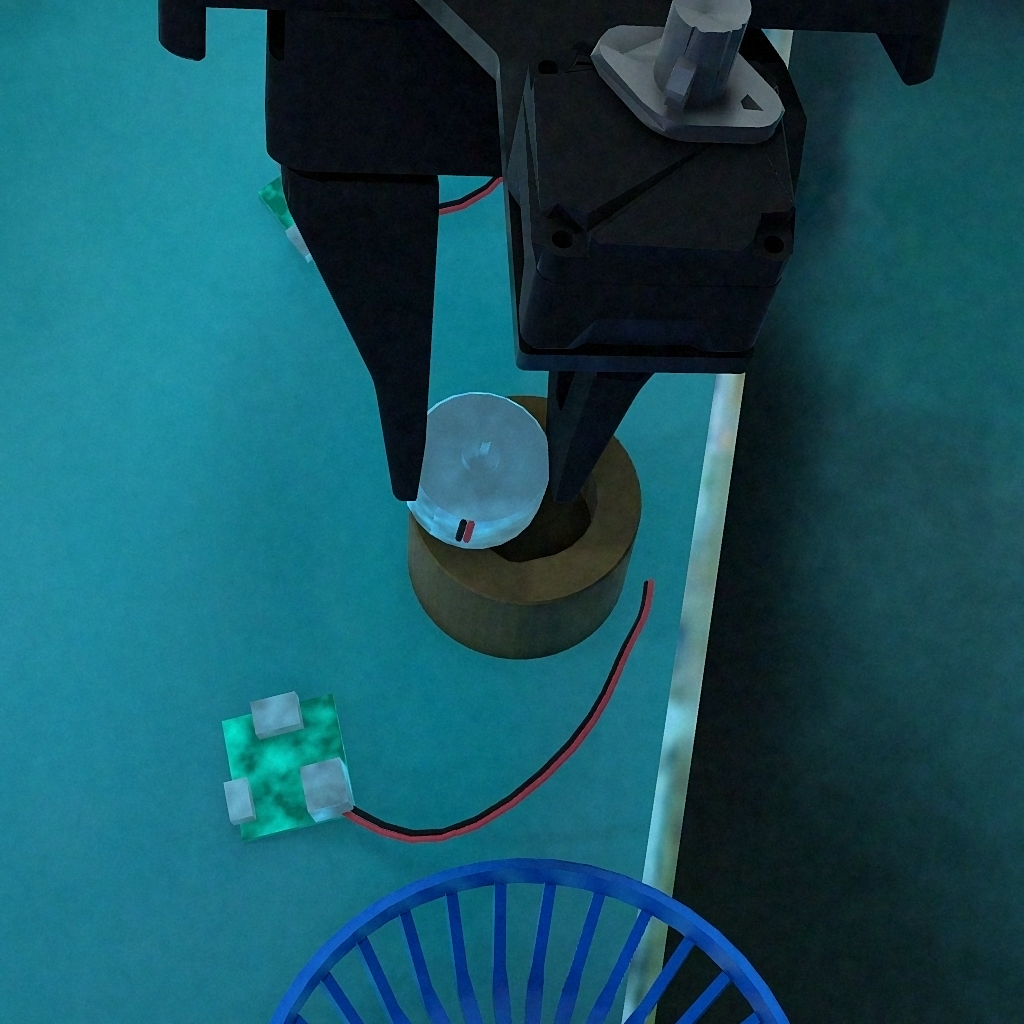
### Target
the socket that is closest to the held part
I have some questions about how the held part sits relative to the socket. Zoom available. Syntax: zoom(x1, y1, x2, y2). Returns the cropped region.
zoom(240, 270, 680, 710)
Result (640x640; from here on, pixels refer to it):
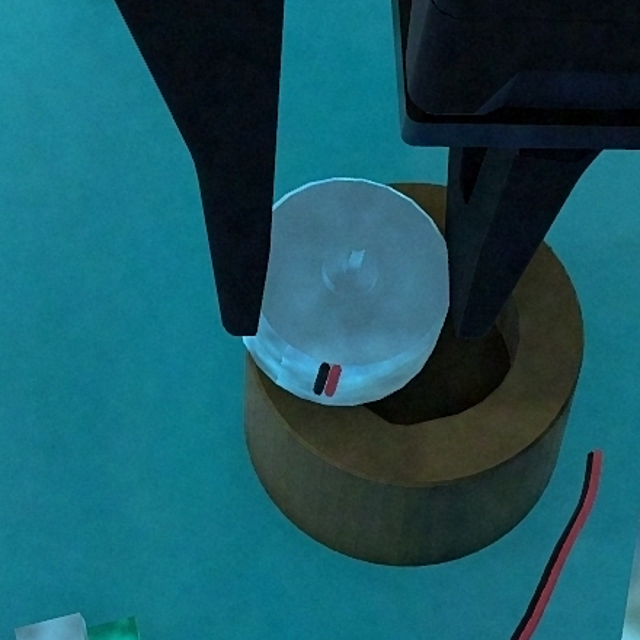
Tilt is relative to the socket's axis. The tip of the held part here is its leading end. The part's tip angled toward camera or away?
away
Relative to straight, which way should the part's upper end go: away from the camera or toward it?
Its upper end should go away from the camera.
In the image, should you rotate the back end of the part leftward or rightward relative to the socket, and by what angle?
Leftward, 4°
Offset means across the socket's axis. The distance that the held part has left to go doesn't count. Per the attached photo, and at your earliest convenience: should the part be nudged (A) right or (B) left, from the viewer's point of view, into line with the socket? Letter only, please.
A
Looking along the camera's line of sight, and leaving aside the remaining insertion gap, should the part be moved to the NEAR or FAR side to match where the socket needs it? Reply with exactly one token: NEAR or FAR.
FAR
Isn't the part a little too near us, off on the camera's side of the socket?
Yes
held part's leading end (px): (339, 308)
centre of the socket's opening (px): (416, 329)
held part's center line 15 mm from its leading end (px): (352, 262)
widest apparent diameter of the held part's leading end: 206 px
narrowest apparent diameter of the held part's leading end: 191 px
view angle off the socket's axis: 26°
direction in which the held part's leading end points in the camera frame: [-0.12, 0.33, 0.94]
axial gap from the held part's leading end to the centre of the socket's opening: 6.2 mm
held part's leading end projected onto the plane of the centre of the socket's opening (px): (337, 331)
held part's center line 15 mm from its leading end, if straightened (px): (344, 249)
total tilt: 7°
